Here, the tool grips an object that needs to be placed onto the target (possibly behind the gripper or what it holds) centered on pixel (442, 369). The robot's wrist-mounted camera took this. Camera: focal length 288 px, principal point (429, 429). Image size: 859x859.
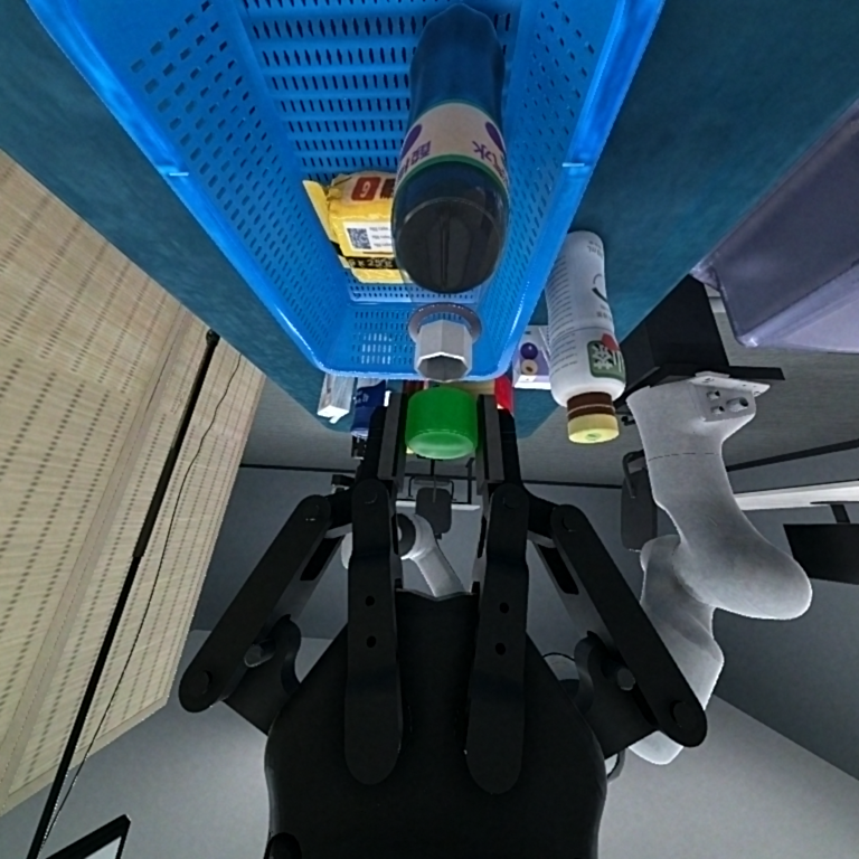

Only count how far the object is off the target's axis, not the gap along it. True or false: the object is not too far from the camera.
False
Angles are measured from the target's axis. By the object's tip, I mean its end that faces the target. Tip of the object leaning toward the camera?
No
